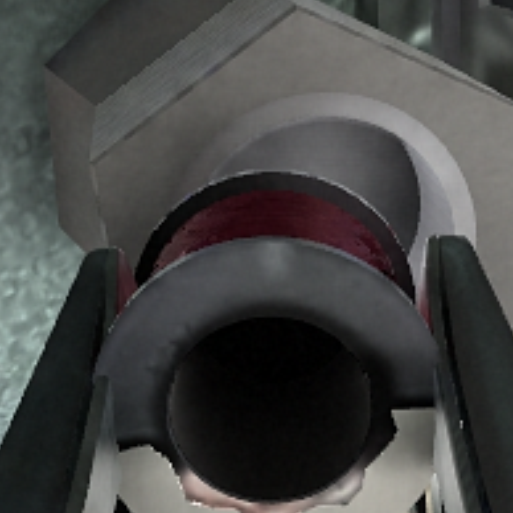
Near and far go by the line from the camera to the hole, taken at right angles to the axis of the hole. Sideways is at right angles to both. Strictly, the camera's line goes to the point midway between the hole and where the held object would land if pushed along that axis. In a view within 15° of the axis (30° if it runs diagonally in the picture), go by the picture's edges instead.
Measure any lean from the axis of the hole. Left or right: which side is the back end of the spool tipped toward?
Left
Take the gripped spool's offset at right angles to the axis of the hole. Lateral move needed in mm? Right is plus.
7.4 mm
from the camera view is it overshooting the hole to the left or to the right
to the left
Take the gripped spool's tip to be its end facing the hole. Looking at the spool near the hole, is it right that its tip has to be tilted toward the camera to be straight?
Yes
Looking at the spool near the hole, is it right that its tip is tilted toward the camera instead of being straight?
No
